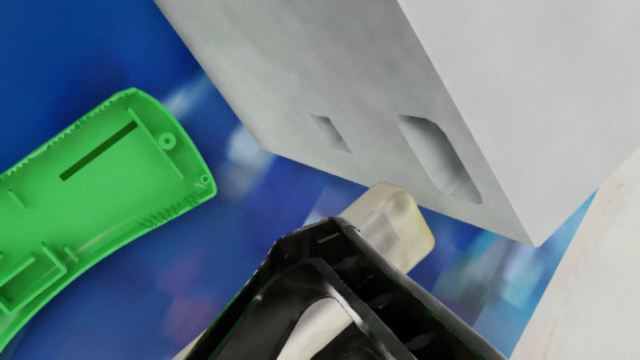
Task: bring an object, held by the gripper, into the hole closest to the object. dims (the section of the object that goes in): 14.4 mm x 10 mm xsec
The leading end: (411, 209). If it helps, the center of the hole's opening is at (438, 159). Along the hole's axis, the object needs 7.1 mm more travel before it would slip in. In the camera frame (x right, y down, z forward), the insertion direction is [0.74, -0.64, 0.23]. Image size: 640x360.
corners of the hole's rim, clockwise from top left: (389, 112), (437, 120), (488, 208), (438, 192)
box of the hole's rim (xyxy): [389, 112, 488, 208]
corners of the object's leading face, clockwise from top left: (379, 175), (410, 184), (442, 244), (411, 231)
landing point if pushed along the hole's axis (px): (438, 184)
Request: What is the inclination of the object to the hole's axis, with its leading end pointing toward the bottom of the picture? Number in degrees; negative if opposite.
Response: +1
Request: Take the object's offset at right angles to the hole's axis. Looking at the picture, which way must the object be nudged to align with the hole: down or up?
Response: Up
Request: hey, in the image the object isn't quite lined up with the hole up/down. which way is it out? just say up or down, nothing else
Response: down
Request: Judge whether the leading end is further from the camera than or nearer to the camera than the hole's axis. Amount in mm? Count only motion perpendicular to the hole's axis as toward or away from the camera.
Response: 8.4 mm further
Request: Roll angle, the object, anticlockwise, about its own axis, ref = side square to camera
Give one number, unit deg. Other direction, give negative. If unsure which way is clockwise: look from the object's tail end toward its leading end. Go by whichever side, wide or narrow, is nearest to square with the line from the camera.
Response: -34
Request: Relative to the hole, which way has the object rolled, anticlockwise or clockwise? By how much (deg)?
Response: 3° clockwise
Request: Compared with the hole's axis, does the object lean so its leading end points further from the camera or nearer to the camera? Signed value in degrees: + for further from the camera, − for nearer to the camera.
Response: +3
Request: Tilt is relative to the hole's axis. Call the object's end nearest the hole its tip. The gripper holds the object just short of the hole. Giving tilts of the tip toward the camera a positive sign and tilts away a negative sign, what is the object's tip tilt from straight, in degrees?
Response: -3°
